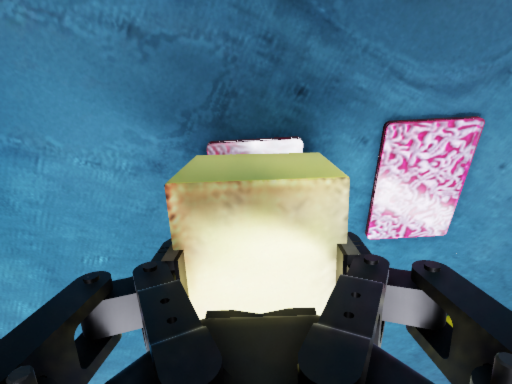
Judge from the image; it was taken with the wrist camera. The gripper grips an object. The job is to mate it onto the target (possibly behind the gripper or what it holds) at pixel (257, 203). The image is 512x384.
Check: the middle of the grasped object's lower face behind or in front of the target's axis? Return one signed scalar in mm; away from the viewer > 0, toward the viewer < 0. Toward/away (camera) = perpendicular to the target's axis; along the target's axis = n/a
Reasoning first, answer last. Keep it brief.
Leading end at (260, 213), target at (257, 203)
Gap along the axis ≈ 17.8 mm
Pushed straight on, it lands at (259, 198)
Its miss has a component of 4.8 px toward the viewer
Scale that way ≈ 1.26 px/mm
Offset = 4.8 / 1.26 = 3.8 mm
=> -3.8
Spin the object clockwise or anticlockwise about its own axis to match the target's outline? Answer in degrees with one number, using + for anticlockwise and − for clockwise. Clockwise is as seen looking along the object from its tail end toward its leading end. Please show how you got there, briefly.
Across its leading end, its midline runs from (201, 216) to (319, 211)
Matched to the target, that would run from (201, 216) to (319, 211)
So it's rolled about 0°
=> 0
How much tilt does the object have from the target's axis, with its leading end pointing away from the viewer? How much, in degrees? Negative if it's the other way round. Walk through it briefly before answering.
If it were straight, the object would be seen about 35° from end-on
It's seen about 20° from end-on
Its tail end leans 35 - 20 = 15° toward the viewer, so its leading end points away from the viewer
=> 15
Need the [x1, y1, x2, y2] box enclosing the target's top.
[205, 138, 304, 254]
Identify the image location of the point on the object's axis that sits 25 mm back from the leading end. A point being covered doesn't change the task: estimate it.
(260, 229)
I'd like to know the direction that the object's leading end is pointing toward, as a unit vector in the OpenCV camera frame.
[0.00, -0.28, 0.96]
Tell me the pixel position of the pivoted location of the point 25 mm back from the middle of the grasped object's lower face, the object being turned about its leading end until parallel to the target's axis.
(262, 240)
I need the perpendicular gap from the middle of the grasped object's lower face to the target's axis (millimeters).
4.0
